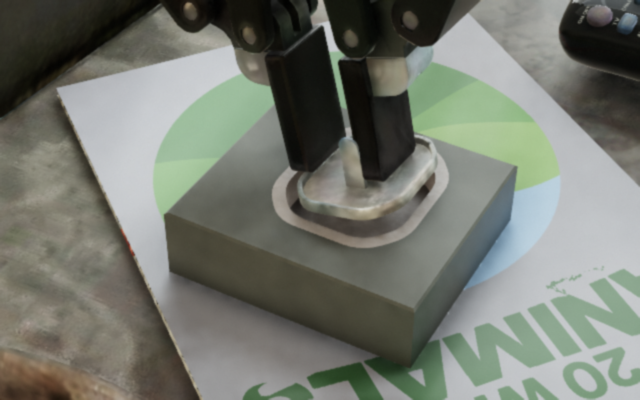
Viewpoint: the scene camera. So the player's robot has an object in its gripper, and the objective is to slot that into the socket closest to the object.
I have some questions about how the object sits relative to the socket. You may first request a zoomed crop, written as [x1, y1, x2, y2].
[230, 20, 520, 310]
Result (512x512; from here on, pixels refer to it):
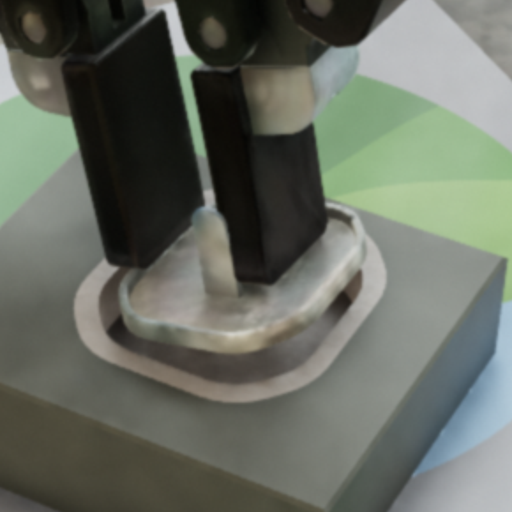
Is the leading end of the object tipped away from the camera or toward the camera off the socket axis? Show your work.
If it were straight, the object would be seen about 51° from end-on
It's seen about 58° from end-on
Its top leans 58 - 51 = 7° away from the camera, so its leading end points toward the camera
=> toward
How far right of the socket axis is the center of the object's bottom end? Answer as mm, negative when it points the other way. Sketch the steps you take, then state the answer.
Leading end at [245, 279], socket at [231, 289]
Gap along the axis ≈ 4.5 mm
Pushed straight in, it lands at [244, 301]
Its miss has a component of 13.2 px right
Scale that way ≈ 6.25 px/mm
Offset = 13.2 / 6.25 = 2.1 mm
=> +2.1
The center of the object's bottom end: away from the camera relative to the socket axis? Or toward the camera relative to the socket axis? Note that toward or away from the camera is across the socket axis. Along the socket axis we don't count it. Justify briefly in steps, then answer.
Leading end at [245, 279], socket at [231, 289]
Gap along the axis ≈ 4.5 mm
Pushed straight in, it lands at [244, 301]
Its miss has a component of 11.7 px toward the camera
Scale that way ≈ 4.0 px/mm
Offset = 11.7 / 4.0 = 2.9 mm
=> toward
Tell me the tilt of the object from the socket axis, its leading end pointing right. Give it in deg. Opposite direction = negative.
+11
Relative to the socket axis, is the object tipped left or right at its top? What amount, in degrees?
left, 11°
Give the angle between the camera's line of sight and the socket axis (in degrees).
50°
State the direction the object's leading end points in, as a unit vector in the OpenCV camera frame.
[0.18, 0.83, 0.53]
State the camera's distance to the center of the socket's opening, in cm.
36.1 cm
